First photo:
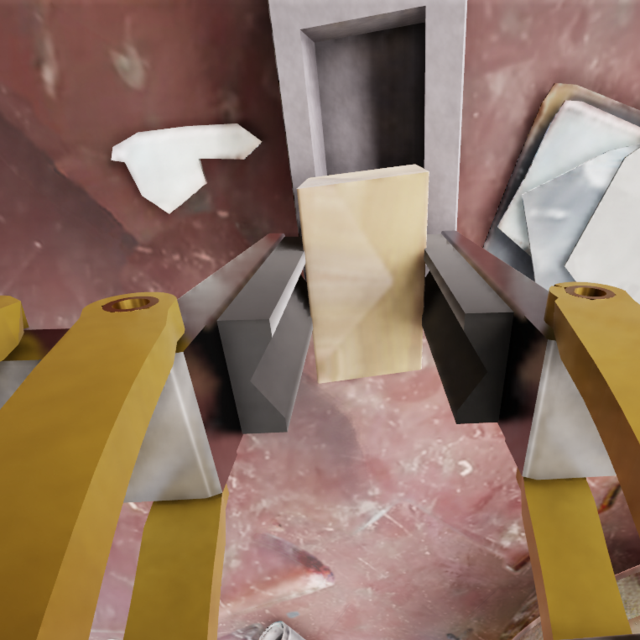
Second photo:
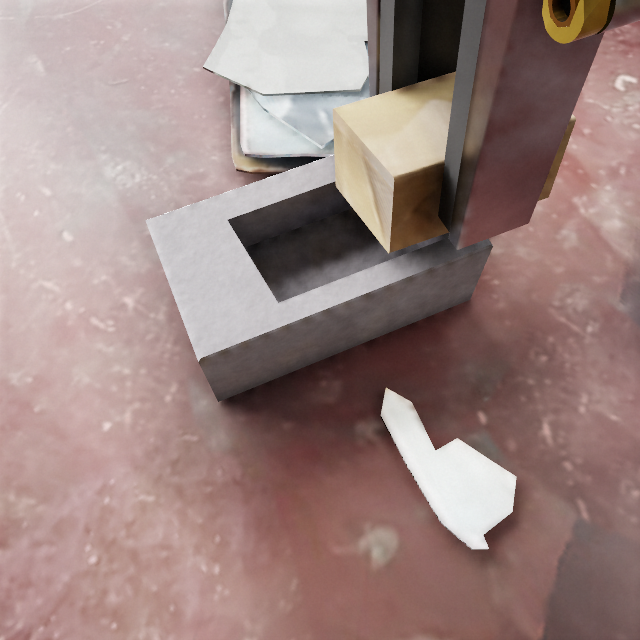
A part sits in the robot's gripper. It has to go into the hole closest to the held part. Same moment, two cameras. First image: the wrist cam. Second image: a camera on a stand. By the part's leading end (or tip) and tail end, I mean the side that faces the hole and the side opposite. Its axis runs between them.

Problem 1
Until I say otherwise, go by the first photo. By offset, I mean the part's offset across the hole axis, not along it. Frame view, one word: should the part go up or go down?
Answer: up
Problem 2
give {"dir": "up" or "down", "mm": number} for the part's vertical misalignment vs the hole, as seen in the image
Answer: {"dir": "down", "mm": 32}
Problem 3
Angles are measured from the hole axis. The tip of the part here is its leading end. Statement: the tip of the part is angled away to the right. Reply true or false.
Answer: false
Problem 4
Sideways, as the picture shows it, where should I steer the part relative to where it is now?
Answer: Further right
